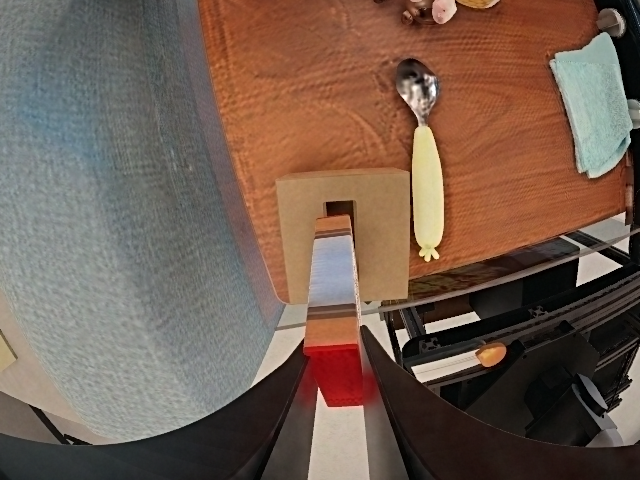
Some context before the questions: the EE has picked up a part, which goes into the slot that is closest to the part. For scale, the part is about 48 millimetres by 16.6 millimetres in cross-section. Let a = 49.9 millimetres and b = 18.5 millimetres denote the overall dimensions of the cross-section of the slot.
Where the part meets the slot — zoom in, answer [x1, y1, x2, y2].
[160, 160, 430, 430]
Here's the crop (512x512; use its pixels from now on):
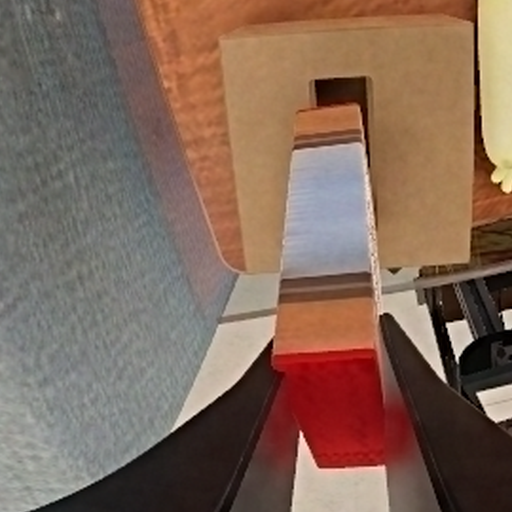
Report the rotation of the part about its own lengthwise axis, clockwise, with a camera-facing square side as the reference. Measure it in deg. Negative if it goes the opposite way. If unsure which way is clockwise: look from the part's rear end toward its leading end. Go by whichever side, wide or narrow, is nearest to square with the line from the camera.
-7
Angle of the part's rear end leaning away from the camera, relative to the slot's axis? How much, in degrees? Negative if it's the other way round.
19
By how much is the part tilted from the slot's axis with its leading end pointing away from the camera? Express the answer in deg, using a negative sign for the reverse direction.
-19
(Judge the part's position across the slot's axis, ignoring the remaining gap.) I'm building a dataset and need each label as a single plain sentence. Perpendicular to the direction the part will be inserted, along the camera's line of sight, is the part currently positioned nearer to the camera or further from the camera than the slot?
It is positioned further from the camera.
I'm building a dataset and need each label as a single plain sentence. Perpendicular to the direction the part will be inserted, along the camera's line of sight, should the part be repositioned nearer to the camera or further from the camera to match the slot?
It should be repositioned nearer to the camera.
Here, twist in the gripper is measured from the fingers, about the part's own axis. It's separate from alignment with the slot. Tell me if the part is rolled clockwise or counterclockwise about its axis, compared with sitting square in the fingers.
Counterclockwise
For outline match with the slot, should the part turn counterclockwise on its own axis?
No
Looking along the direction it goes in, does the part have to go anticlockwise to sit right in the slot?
No
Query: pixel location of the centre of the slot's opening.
[345, 160]
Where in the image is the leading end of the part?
[339, 176]
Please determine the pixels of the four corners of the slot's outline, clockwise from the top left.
[308, 79], [372, 75], [378, 233], [319, 236]
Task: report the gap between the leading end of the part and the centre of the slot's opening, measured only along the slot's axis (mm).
9.9 mm
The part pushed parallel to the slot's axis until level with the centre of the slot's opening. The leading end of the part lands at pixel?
[339, 165]
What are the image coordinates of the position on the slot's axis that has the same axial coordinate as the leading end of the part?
[345, 171]
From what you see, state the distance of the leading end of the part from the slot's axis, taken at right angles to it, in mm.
2.3 mm
